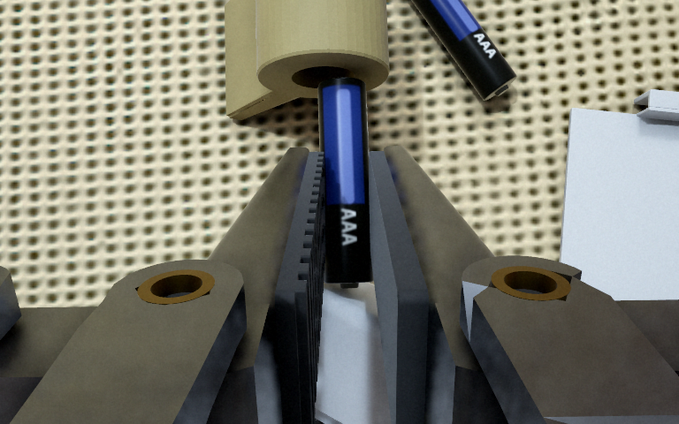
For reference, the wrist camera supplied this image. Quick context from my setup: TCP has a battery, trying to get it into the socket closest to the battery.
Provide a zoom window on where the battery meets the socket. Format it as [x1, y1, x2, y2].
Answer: [180, 0, 440, 260]
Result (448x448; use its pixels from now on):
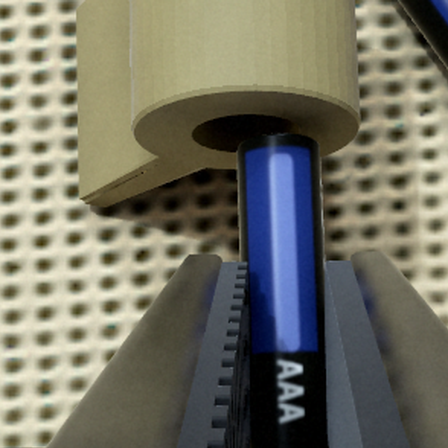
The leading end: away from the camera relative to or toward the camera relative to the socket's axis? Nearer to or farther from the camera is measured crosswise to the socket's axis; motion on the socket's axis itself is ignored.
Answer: toward
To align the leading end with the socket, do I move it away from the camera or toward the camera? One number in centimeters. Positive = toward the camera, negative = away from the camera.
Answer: -0.20
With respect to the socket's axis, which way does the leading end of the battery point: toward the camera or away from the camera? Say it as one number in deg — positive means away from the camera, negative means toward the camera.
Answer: 0.6
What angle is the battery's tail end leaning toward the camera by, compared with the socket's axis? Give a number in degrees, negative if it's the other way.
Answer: 0.6
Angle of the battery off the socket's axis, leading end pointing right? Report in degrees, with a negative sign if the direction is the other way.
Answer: -0.1
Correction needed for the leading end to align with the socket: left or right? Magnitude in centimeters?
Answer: 0.40 cm left
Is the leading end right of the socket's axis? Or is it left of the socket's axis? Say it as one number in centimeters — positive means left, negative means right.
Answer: -0.40
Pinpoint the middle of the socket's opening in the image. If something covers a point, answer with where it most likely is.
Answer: [246, 134]
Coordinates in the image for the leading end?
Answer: [278, 144]
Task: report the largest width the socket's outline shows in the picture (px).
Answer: 111
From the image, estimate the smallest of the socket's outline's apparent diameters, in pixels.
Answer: 38
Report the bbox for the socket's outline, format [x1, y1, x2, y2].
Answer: [191, 114, 301, 152]
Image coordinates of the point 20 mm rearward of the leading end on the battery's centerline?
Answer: [284, 299]
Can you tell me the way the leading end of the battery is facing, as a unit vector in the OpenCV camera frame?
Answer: [-0.04, -0.99, 0.12]
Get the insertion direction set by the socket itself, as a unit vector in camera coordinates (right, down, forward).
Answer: [-0.03, -0.99, 0.10]
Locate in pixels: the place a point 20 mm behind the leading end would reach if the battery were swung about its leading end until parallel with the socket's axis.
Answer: [283, 300]
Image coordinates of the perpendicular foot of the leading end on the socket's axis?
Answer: [247, 150]
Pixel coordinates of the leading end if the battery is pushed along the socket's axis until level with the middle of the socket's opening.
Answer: [277, 127]
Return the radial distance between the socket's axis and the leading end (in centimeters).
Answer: 0.45
